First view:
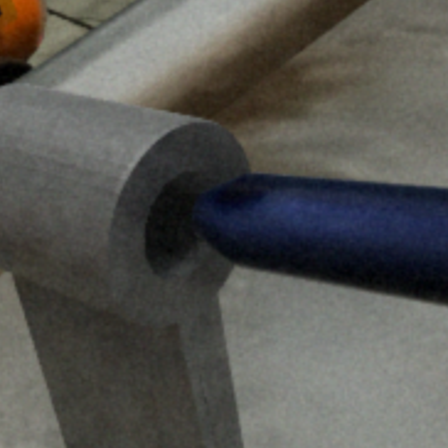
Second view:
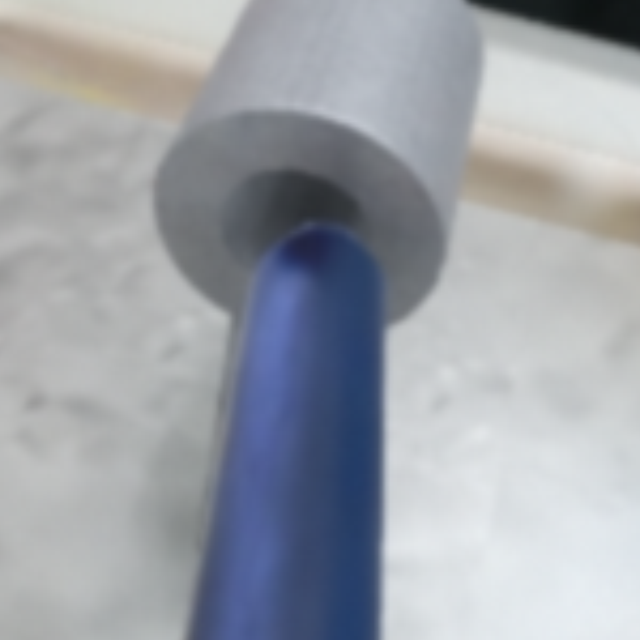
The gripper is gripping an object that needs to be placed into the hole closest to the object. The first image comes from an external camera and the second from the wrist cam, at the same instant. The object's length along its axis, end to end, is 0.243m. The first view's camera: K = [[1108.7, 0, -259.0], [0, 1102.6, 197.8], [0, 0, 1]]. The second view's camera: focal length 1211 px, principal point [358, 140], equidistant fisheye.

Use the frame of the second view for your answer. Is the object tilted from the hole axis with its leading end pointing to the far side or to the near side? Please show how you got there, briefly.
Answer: If it were straight, the object would be seen about 42° from end-on
It's seen about 39° from end-on
Its rear end leans 42 - 39 = 3° to the near side, so its leading end points to the far side
So: far side
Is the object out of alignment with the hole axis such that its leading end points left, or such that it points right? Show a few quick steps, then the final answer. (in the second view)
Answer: Leading end at [323, 247]
30 mm back along its center line: [293, 571]
If it were straight, that would be at [217, 570]
The difference has a component of 71.1 px right
At about 17.09 px/mm, that's 71.1 / 17.09 = 4.2 mm
Its rear end leans asin(4.2 / 30) = 8° that way, so its leading end points left
So: left
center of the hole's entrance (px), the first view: [183, 225]
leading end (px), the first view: [205, 214]
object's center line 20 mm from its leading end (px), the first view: [402, 240]
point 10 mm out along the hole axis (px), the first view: [265, 250]
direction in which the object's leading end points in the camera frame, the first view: [-0.59, -0.11, 0.80]
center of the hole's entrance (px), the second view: [295, 233]
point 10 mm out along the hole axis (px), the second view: [264, 322]
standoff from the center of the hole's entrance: 1.1 mm
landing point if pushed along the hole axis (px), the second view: [326, 238]
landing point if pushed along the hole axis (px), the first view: [197, 212]
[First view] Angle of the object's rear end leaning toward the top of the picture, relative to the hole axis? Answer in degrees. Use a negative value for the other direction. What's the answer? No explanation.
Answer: 8
